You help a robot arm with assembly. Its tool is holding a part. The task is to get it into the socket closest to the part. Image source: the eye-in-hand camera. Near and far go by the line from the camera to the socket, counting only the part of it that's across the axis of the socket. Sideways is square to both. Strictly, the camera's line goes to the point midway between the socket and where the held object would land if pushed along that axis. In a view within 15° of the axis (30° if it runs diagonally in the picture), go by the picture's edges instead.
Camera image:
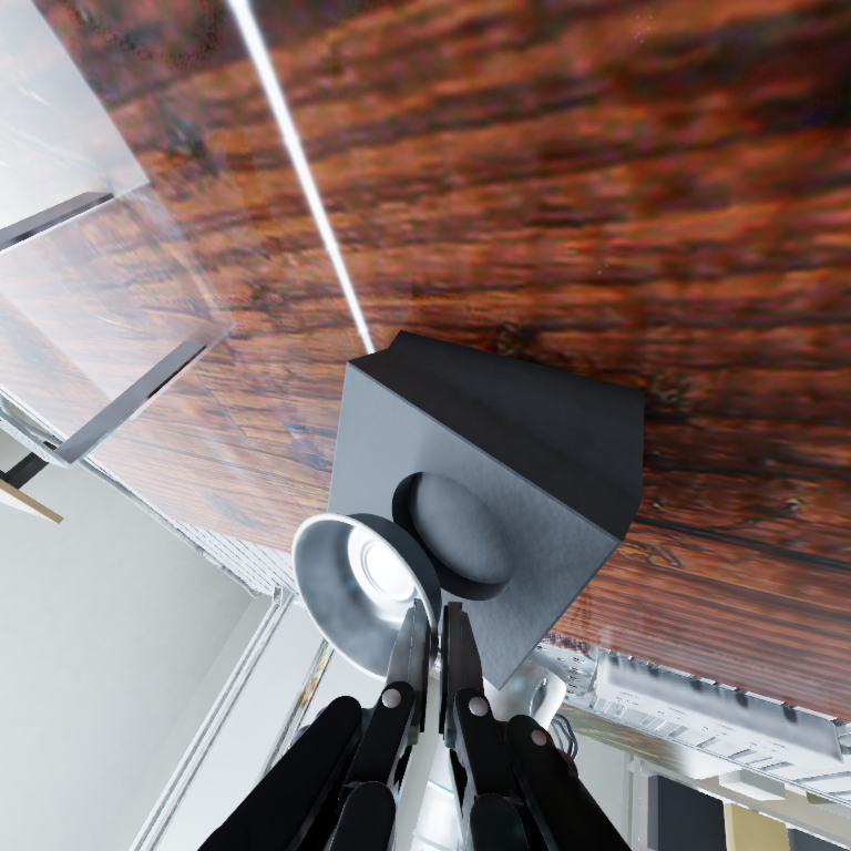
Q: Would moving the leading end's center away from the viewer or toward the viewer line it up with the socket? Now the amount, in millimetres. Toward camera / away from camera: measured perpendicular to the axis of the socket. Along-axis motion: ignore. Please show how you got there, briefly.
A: Leading end at (388, 570), socket at (446, 537)
Gap along the axis ≈ 27.9 mm
Pushed straight in, it lands at (427, 536)
Its miss has a component of 13.5 px away from the viewer
Scale that way ≈ 1.29 px/mm
Offset = 13.5 / 1.29 = 10.5 mm
Answer: toward, 10.5 mm

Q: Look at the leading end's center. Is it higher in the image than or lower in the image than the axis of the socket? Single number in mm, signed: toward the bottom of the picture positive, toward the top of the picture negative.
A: -6.6

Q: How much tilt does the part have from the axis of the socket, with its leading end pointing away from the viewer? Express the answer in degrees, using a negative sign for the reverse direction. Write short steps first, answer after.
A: If it were straight, the part would be seen about 60° from end-on
It's seen about 53° from end-on
Its rear end leans 60 - 53 = 7° toward the viewer, so its leading end points away from the viewer
Answer: 7
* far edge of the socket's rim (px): (415, 565)
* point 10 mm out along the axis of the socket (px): (433, 549)
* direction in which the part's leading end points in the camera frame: [0.54, -0.28, 0.79]
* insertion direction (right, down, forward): [0.61, -0.35, 0.72]
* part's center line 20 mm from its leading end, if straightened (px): (355, 600)
